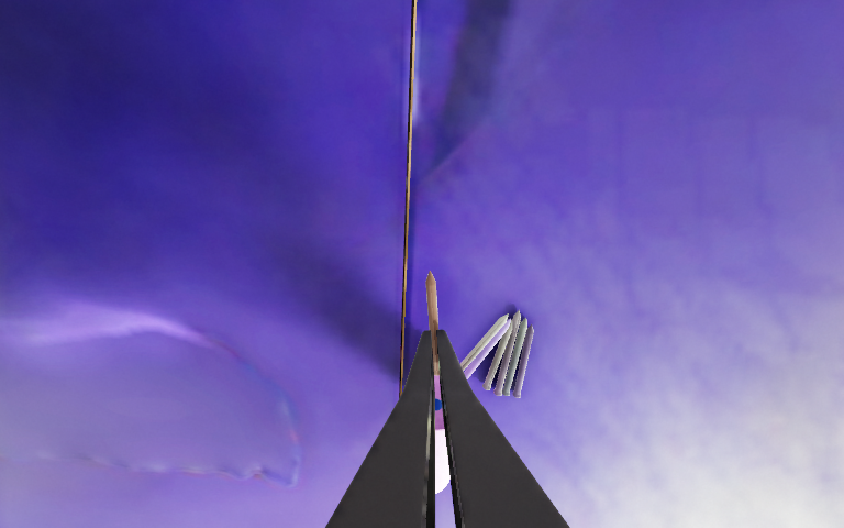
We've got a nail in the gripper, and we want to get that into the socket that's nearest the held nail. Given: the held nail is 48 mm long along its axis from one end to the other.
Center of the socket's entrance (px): (435, 404)
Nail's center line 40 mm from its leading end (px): (431, 289)
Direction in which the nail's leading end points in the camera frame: [0.08, 0.91, 0.40]
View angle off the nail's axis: 46 deg
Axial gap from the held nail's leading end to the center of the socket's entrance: 15.8 mm
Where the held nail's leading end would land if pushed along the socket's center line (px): (433, 398)
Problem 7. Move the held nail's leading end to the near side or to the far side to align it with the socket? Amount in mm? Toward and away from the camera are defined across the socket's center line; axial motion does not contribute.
Near side, 2.9 mm
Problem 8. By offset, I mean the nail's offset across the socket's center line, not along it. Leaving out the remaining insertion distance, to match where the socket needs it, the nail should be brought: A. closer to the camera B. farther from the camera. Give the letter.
A
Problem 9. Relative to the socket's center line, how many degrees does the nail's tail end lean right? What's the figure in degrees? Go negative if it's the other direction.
-8
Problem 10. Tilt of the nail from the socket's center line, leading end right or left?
Right
